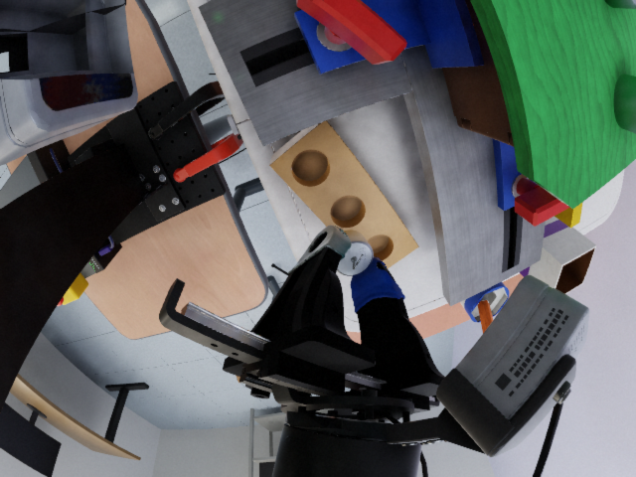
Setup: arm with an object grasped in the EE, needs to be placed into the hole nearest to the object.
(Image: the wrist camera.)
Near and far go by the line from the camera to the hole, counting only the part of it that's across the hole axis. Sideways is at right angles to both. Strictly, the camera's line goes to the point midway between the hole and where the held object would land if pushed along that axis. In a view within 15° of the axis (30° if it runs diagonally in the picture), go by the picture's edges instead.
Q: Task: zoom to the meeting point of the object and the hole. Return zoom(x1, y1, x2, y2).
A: zoom(270, 180, 380, 290)
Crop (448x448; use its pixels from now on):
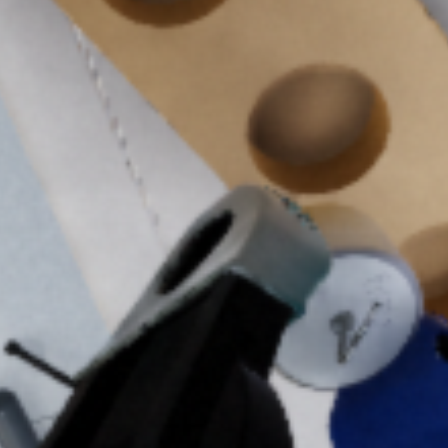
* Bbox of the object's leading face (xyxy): [237, 201, 390, 339]
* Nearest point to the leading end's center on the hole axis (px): (361, 222)
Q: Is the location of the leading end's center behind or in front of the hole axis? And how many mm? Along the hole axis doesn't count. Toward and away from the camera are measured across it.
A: Behind, 5.4 mm
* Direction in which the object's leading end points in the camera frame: [-0.19, -0.46, 0.87]
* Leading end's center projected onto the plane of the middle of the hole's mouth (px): (280, 174)
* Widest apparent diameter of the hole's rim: 146 px
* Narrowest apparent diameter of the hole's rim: 128 px
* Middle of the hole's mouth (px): (318, 130)
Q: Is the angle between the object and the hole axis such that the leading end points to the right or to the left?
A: Left
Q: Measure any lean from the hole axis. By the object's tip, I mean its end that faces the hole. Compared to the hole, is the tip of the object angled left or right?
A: Left.
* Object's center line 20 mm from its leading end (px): (354, 342)
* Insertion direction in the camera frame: [-0.10, -0.50, 0.86]
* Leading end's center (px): (315, 272)
